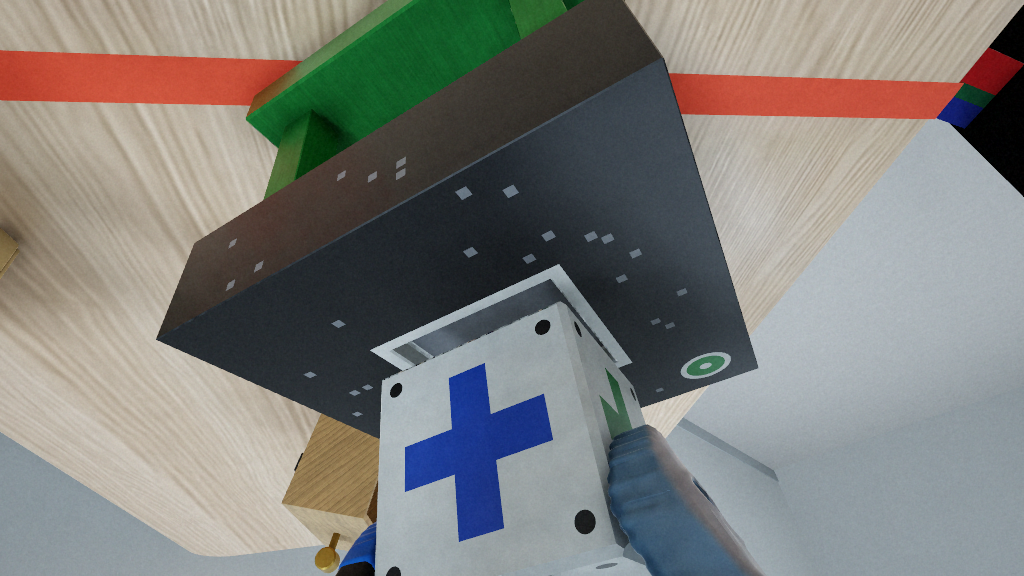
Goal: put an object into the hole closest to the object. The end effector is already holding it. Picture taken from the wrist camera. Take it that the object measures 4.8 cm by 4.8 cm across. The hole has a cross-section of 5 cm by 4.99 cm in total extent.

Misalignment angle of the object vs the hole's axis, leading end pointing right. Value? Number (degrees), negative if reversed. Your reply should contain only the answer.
-1
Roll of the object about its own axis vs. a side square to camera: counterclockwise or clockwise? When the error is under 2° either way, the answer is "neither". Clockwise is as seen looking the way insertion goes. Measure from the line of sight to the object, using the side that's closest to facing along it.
counterclockwise
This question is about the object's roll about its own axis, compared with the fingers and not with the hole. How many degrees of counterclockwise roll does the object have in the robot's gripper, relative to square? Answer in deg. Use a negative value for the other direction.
-1
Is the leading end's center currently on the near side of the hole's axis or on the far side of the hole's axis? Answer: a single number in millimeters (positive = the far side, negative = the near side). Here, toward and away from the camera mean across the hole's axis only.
-15.5
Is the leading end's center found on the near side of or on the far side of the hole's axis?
near side
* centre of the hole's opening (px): [511, 356]
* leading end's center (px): [515, 380]
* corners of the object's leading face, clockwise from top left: [377, 377], [561, 295], [633, 383], [484, 438]
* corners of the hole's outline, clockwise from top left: [391, 351], [551, 279], [616, 361], [483, 411]
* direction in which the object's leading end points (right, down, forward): [-0.14, -0.76, 0.64]
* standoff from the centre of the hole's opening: 16.7 mm
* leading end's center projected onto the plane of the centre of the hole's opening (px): [507, 327]
